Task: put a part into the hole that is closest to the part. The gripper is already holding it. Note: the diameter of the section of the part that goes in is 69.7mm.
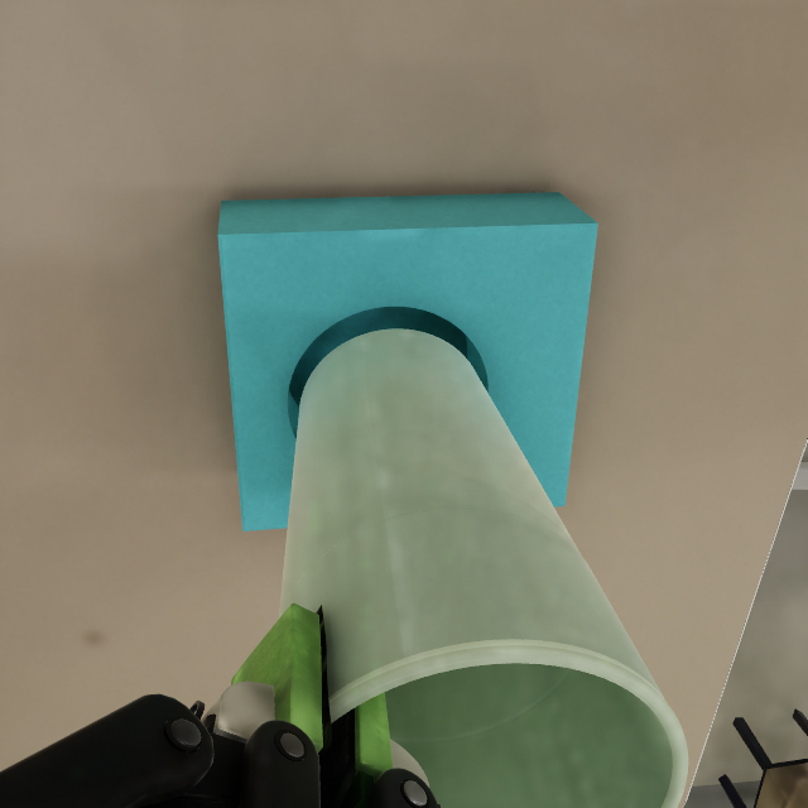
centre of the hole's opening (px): (389, 401)
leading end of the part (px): (391, 409)
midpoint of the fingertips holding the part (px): (305, 647)
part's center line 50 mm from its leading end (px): (409, 492)
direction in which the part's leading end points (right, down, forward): [-0.12, -0.50, 0.85]
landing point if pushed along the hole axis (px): (389, 403)
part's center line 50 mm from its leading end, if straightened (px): (414, 484)

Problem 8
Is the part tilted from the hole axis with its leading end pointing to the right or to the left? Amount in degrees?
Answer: right, 2.6°

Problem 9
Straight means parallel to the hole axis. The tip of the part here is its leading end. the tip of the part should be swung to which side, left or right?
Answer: left

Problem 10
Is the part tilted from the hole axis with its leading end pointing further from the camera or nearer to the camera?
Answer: nearer

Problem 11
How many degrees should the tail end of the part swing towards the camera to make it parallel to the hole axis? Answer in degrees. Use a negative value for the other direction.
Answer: 2.5

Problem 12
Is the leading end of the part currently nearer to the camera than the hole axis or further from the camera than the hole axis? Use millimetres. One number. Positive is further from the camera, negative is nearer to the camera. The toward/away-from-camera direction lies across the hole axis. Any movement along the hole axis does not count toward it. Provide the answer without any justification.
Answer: 0.7
